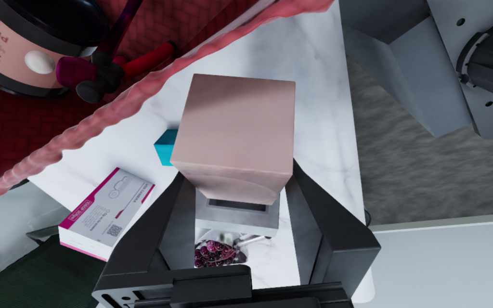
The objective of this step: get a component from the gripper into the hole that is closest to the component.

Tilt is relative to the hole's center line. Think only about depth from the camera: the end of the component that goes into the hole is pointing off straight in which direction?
Away from the camera

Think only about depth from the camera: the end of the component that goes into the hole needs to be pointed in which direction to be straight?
Toward the camera

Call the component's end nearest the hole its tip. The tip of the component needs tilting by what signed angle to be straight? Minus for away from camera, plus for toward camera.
+9°

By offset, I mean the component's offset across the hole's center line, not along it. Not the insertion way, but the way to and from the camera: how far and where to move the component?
5.5 mm farther from the camera

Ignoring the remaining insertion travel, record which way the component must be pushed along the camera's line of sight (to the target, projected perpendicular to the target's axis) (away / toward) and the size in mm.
Away, 5.5 mm

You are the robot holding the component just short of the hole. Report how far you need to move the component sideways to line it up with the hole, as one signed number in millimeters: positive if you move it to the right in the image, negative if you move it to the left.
-4.0 mm

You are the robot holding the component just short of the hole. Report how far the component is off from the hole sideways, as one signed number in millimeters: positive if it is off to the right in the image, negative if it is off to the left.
+4.0 mm

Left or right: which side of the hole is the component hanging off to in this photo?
right
